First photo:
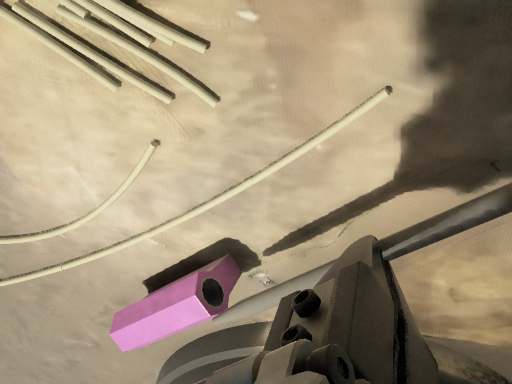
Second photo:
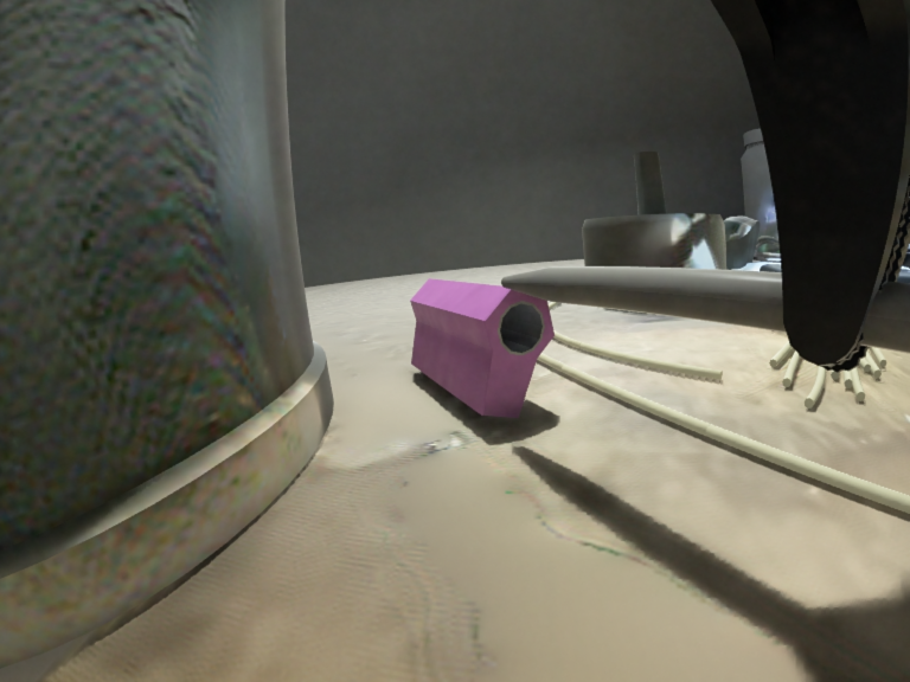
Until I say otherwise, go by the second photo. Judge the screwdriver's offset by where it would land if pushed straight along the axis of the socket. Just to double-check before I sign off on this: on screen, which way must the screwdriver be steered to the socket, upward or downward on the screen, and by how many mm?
Downward, 8.6 mm
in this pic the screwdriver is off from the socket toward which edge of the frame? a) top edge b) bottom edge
a
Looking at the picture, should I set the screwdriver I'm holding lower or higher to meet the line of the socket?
lower
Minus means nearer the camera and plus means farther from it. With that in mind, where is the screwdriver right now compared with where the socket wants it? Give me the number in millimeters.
-6.2 mm
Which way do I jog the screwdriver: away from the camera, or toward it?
away
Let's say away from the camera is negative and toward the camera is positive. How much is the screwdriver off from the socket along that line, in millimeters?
+6.2 mm
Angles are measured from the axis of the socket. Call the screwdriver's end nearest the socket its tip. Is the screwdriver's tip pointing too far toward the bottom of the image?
Yes
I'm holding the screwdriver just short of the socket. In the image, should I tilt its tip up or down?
Up
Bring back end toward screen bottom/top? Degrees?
Toward screen bottom, 2°
